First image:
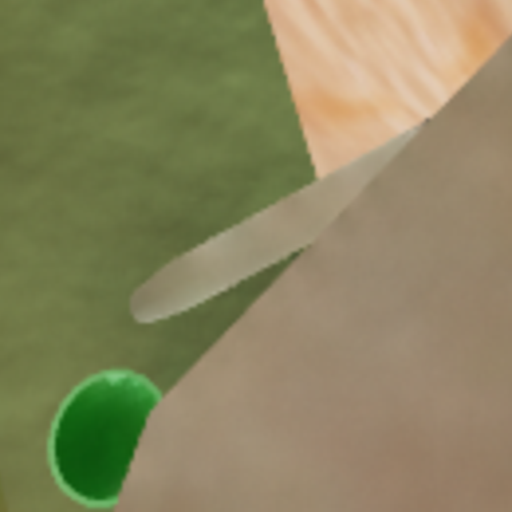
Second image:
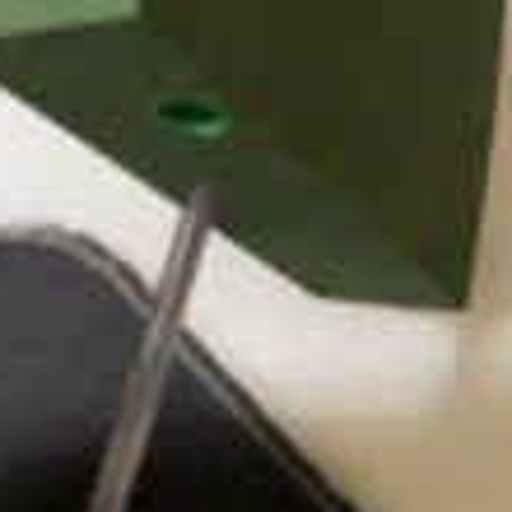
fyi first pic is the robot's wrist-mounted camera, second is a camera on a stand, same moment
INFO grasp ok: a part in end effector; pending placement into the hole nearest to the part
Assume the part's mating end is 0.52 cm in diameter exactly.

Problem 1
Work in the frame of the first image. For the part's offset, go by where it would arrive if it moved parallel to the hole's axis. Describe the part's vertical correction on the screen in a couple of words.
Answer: Move it down

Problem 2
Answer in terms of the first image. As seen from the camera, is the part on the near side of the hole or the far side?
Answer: far

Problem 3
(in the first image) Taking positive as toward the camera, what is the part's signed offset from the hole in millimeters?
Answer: -2 mm

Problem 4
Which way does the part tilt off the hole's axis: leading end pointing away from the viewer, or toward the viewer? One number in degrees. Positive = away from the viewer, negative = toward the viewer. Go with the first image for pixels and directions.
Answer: -2

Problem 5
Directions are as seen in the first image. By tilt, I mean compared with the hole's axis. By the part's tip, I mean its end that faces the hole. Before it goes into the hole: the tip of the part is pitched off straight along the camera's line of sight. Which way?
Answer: Toward the lens
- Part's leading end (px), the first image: (132, 311)
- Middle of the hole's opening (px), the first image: (110, 436)
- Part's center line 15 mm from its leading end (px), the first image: (280, 229)
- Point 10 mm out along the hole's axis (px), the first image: (203, 390)
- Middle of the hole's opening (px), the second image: (191, 117)
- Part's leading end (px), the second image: (208, 176)
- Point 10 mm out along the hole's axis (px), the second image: (163, 217)
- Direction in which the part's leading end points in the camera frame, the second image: [0.30, -0.91, 0.29]
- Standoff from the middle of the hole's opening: 3 mm
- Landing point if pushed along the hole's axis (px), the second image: (216, 146)
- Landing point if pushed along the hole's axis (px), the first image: (102, 327)
